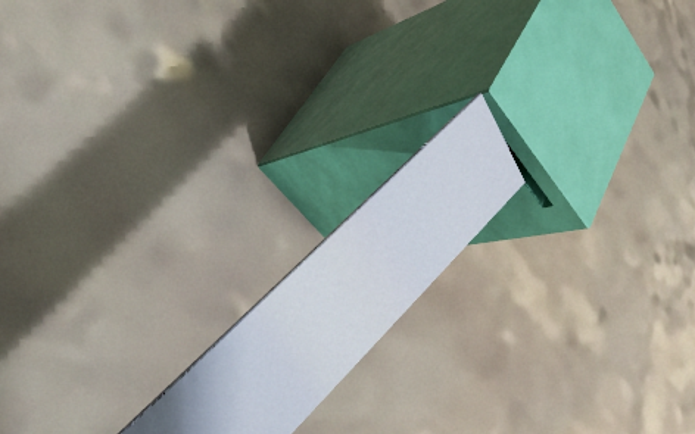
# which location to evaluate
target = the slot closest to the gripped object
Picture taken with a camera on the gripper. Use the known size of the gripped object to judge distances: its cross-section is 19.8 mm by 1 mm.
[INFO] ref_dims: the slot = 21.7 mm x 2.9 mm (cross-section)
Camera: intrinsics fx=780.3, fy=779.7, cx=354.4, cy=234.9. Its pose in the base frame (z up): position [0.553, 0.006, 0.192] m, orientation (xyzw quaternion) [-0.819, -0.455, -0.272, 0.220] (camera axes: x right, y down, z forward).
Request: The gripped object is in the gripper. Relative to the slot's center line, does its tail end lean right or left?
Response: Left
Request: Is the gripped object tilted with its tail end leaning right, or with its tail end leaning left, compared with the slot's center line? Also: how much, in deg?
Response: 13° left
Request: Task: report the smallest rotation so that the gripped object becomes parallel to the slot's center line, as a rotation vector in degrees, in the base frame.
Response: [-9, -3, 9]
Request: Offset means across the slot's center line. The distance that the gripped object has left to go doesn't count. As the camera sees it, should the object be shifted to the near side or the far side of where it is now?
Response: the far side
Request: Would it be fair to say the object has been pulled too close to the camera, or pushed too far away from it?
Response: pulled
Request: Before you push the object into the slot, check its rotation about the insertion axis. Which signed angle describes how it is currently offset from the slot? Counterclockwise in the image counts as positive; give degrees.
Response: -4°
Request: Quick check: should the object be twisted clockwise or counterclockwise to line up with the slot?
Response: counterclockwise
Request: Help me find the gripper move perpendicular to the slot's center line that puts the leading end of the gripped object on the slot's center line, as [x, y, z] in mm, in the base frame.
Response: [10.3, 3.4, -4.8]
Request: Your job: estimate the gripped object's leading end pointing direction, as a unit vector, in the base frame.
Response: [-0.15, 0.97, 0.17]
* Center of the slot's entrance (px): [519, 169]
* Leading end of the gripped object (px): [502, 139]
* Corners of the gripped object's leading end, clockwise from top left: [477, 94], [482, 93], [525, 181], [520, 181]
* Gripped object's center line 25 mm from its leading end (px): [418, 223]
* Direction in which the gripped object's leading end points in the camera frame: [0.65, -0.63, 0.43]
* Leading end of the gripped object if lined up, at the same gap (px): [512, 184]
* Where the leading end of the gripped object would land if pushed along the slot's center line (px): [510, 124]
